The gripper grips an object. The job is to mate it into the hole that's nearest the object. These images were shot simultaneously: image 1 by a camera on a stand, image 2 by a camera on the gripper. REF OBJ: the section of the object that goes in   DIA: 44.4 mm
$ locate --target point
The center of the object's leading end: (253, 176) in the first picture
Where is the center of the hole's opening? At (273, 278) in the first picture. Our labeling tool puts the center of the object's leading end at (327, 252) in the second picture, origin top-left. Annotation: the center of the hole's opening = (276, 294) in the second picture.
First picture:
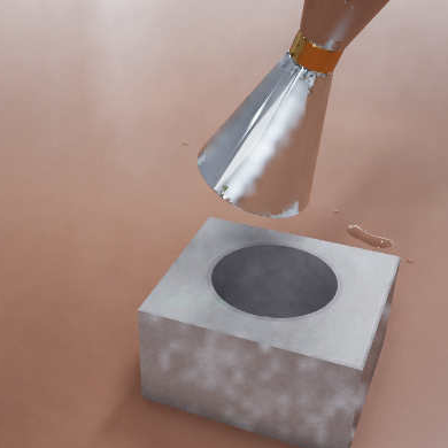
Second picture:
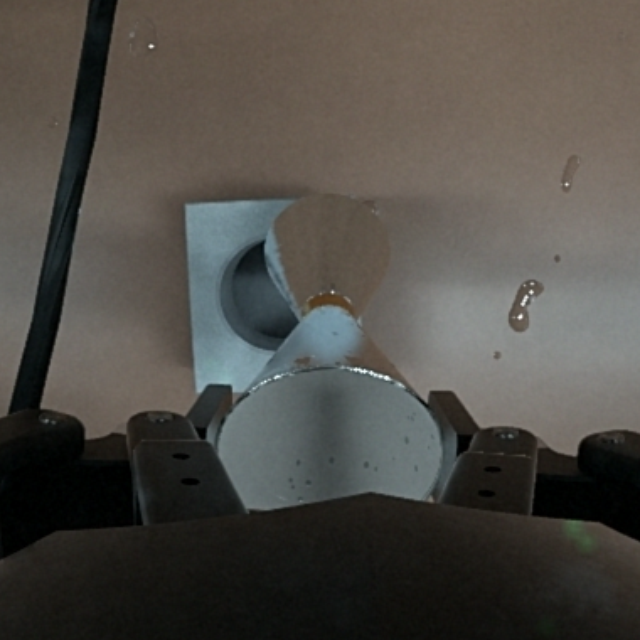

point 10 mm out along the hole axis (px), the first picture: (275, 256)
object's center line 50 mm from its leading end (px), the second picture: (328, 317)
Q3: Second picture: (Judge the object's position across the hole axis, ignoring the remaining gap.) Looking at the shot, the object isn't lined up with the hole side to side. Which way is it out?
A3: Right
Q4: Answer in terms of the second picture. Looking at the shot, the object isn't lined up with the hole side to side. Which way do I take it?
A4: Left
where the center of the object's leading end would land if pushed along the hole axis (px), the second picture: (327, 251)
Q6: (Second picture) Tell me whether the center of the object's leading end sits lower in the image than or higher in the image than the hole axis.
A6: higher
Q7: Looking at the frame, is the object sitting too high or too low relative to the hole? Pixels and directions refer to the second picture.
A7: Too high
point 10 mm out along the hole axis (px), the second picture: (275, 297)
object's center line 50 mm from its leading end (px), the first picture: (312, 58)
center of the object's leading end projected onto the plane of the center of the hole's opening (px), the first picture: (250, 240)
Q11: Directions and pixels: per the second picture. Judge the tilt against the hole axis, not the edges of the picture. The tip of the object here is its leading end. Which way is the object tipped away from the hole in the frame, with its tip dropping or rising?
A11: rising
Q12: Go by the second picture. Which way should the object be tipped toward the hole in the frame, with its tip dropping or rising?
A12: dropping
